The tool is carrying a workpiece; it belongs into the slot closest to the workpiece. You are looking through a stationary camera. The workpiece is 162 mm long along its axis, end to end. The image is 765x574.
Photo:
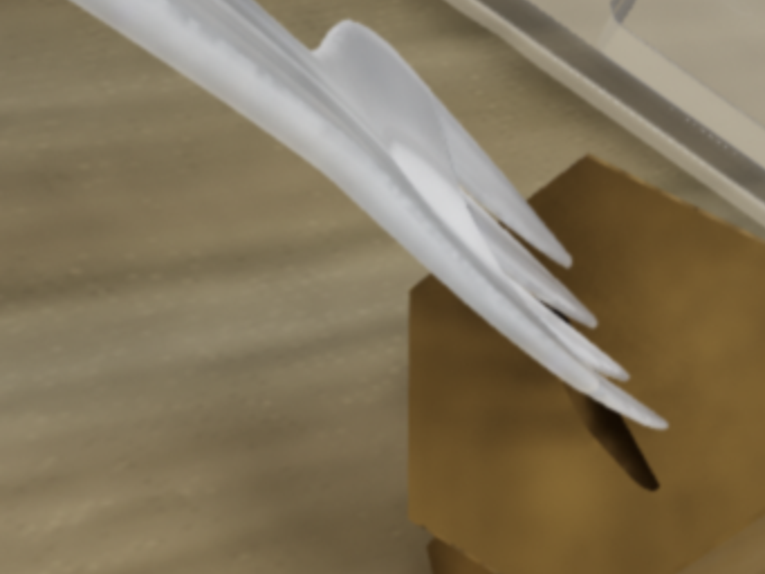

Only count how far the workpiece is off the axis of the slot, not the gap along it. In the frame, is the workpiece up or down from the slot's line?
It's up from the line in the frame.
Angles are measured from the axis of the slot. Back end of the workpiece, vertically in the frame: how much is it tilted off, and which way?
5.6°, up
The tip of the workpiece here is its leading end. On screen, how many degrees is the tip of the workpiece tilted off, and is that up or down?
5.6°, down
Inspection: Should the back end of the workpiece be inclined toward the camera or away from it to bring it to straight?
The back end should be inclined 11.0° away from the camera.
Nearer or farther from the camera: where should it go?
farther
